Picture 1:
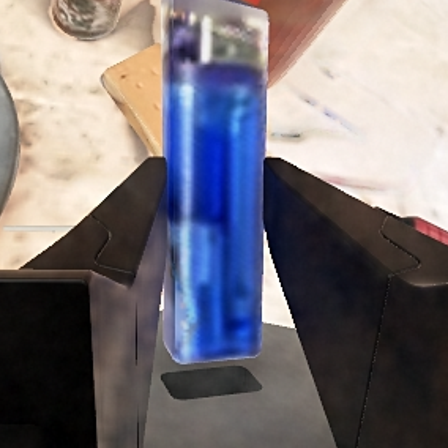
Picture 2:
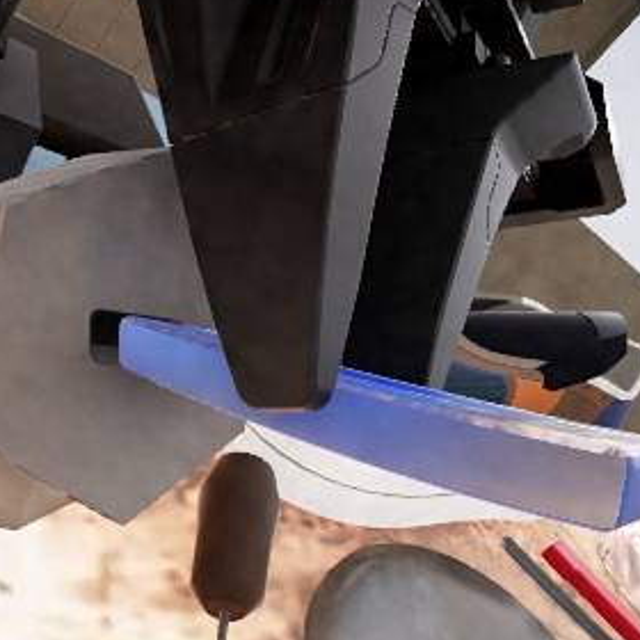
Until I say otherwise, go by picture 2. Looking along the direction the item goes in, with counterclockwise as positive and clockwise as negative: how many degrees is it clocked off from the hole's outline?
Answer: -2°
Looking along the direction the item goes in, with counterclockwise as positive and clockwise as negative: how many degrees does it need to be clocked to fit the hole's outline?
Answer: 2°
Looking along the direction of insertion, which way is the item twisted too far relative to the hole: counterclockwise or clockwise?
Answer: clockwise
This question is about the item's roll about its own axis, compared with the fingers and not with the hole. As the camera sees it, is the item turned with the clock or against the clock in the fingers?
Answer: against
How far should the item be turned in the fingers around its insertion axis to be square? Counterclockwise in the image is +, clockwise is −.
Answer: -9°
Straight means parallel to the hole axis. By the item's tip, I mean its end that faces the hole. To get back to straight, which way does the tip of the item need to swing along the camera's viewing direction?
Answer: Away from the camera
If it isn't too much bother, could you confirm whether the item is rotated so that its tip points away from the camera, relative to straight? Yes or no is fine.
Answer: No
